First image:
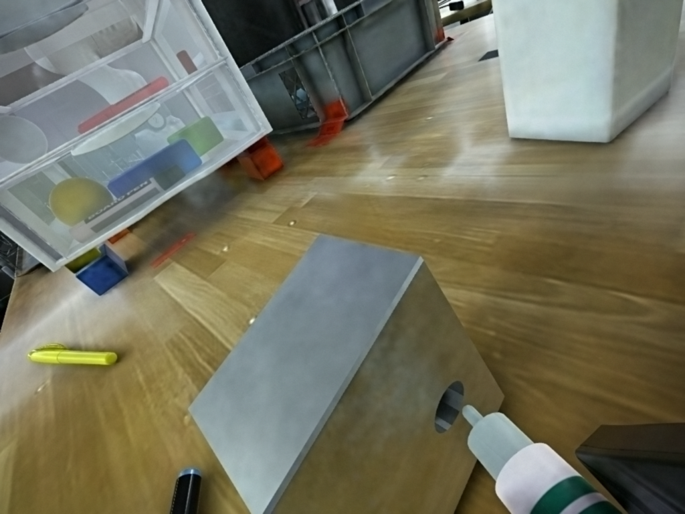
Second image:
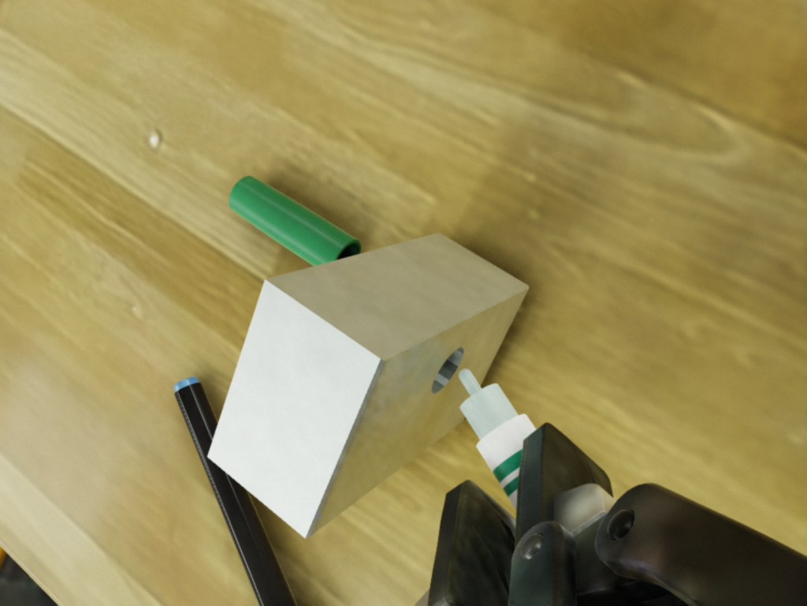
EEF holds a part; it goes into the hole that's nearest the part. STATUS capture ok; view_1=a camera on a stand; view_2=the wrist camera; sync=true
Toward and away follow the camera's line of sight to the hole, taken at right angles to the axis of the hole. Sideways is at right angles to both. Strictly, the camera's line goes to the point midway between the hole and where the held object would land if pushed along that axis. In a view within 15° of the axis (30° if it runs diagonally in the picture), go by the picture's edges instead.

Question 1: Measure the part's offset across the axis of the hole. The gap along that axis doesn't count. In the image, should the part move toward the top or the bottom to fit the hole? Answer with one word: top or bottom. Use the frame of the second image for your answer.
bottom

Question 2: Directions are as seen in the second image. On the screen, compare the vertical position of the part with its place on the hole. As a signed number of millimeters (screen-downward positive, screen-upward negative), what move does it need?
+2.0 mm

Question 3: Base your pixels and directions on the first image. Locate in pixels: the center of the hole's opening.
(450, 406)

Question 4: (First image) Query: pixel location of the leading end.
(464, 407)

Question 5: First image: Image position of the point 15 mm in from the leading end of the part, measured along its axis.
(513, 459)

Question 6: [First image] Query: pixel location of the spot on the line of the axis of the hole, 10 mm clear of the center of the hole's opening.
(489, 429)

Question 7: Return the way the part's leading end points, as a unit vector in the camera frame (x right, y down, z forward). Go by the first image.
[-0.33, -0.30, 0.90]

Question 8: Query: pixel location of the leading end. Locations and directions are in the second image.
(461, 369)

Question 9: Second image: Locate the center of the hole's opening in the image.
(447, 370)

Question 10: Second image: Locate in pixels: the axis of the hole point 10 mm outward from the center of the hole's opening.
(481, 392)

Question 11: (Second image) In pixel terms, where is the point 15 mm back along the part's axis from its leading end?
(494, 420)

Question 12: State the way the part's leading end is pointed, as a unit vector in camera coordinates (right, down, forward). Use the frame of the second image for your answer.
[-0.50, -0.78, 0.36]

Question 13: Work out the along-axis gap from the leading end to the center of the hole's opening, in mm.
2.8

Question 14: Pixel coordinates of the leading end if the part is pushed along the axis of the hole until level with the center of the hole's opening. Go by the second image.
(452, 363)

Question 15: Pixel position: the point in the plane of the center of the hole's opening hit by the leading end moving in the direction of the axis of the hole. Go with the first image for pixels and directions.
(454, 401)
